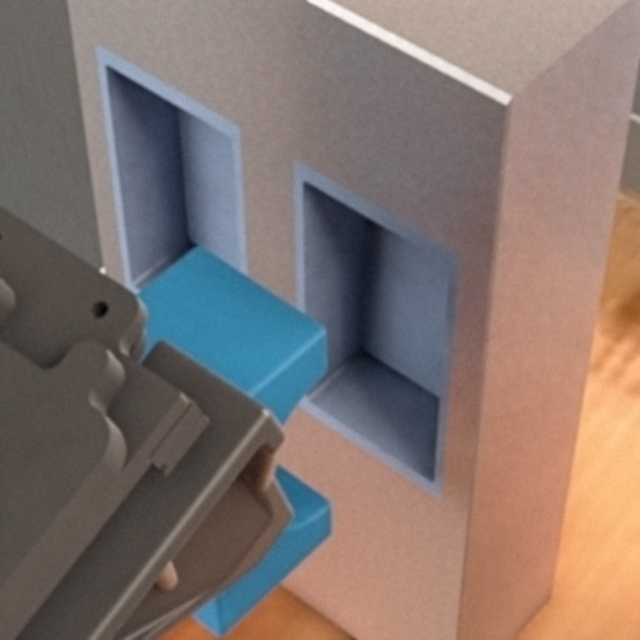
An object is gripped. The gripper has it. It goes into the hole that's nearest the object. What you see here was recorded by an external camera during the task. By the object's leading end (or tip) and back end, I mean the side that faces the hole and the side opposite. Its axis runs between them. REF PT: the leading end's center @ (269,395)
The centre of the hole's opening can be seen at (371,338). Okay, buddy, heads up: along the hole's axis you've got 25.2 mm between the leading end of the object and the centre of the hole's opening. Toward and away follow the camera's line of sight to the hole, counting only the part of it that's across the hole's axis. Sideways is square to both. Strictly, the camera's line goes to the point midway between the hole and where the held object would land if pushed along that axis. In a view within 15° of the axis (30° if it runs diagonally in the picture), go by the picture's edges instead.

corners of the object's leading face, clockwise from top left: (197,243), (328,329), (334,534), (219,450)
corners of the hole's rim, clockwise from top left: (302,178), (449,264), (434,484), (306,399)
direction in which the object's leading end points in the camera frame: [0.67, -0.57, 0.48]
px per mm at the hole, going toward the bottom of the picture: 5.3
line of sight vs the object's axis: 64°
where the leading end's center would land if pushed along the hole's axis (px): (358,317)
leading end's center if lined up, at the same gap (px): (282,417)

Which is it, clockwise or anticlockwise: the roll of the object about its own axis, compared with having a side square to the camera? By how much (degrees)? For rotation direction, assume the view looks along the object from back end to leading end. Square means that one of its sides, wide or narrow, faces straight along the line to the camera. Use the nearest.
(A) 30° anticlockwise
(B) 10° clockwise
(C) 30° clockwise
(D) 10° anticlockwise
A

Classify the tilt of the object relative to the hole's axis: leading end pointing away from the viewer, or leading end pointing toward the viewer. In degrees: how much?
toward, 2°

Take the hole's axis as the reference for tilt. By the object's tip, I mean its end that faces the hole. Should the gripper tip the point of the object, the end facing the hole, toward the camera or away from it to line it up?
Away from it

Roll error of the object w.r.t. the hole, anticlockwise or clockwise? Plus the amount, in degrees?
0°
